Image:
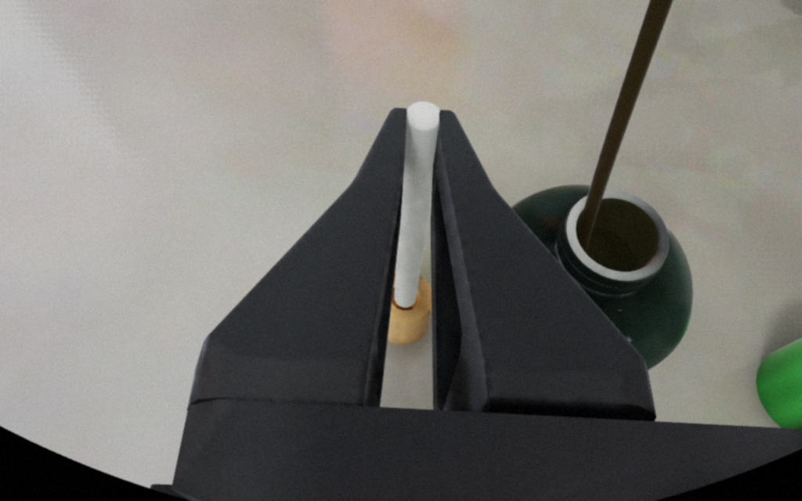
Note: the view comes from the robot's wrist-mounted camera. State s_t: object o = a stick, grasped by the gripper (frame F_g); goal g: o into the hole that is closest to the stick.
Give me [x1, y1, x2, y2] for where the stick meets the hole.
[350, 260, 450, 360]
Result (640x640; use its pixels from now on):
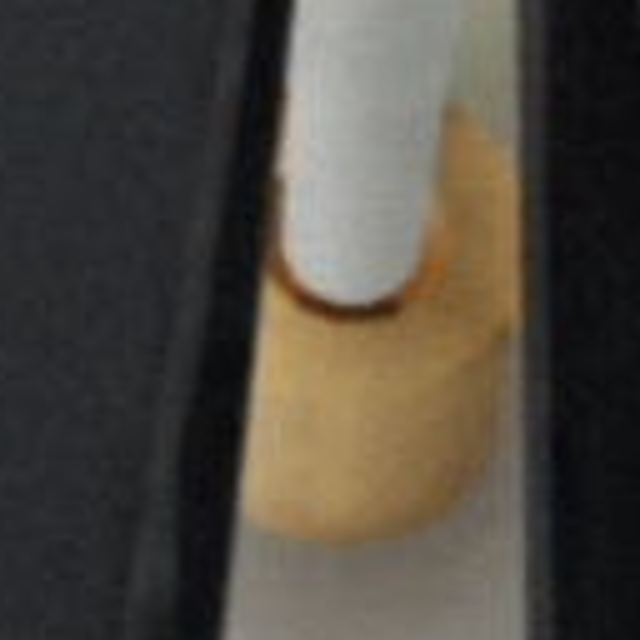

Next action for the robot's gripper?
Shift the stick 1.8 mm away from the camera. Then push it straight in.

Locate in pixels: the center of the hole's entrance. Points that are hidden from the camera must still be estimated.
(352, 232)

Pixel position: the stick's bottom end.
(351, 244)

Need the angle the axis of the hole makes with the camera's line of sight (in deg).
22°

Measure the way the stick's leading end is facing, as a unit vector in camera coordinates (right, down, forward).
[-0.03, 0.44, 0.90]

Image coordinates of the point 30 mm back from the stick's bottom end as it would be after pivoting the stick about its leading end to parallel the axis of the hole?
(367, 22)

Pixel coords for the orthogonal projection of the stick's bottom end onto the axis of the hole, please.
(354, 215)

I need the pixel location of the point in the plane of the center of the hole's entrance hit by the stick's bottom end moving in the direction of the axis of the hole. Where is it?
(349, 262)
